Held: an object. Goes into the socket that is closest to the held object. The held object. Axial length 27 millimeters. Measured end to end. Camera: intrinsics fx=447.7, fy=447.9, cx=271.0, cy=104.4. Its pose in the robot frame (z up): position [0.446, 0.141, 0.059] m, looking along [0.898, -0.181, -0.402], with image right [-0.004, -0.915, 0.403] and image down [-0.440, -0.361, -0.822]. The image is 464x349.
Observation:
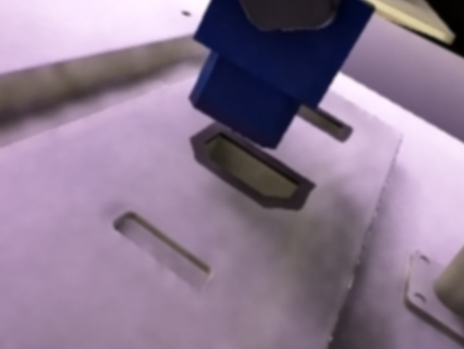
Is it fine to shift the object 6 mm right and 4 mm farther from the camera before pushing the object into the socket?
No. Tilt the object's top 3° left and 4° closer to the camera, pivoting on its leading end. Then make that move, and push it straight in.
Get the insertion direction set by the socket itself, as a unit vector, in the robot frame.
[0.00, 0.00, -1.00]
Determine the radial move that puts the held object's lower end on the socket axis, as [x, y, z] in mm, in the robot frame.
[2.8, -6.4, 0.0]
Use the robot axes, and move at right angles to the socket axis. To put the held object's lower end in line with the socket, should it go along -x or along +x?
+x
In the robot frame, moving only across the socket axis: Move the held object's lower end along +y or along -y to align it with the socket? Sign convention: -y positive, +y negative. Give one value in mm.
+6
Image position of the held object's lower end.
(235, 120)
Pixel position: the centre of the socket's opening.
(250, 166)
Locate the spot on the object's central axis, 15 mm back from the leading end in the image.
(276, 41)
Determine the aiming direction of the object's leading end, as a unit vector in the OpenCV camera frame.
[-0.46, 0.83, 0.33]
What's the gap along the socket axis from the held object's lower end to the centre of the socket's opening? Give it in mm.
9 mm
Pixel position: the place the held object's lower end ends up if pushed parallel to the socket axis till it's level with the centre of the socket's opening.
(215, 163)
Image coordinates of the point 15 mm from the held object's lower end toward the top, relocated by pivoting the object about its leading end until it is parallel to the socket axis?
(271, 41)
